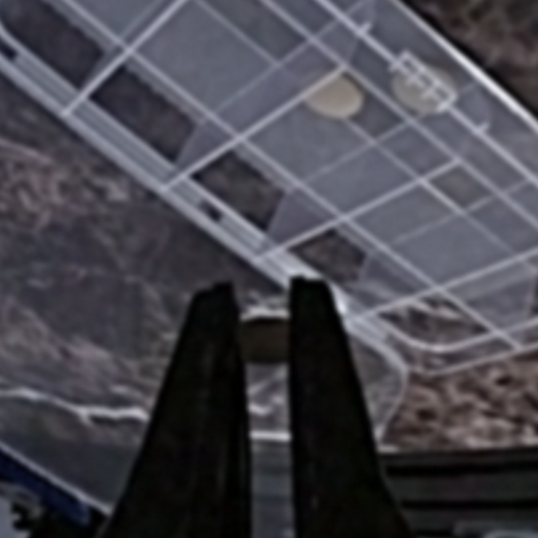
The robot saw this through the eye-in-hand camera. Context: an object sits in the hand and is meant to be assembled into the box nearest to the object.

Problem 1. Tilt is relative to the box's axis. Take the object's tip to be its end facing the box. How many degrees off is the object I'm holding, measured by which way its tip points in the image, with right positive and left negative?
-22°
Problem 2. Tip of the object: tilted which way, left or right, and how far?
22° to the left
